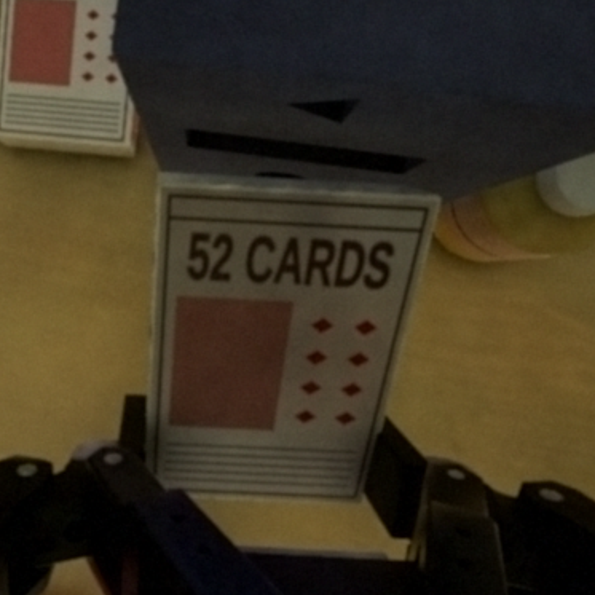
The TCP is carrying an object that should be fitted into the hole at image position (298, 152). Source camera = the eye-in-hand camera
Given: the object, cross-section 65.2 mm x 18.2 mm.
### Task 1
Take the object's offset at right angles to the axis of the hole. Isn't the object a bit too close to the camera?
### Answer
Yes

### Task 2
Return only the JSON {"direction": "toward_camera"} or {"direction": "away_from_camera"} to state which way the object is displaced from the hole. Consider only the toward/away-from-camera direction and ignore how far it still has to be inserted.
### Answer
{"direction": "toward_camera"}

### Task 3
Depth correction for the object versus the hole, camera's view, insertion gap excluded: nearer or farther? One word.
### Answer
farther

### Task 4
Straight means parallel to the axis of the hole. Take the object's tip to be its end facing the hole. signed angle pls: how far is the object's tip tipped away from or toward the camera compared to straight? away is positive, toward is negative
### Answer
-18.8°
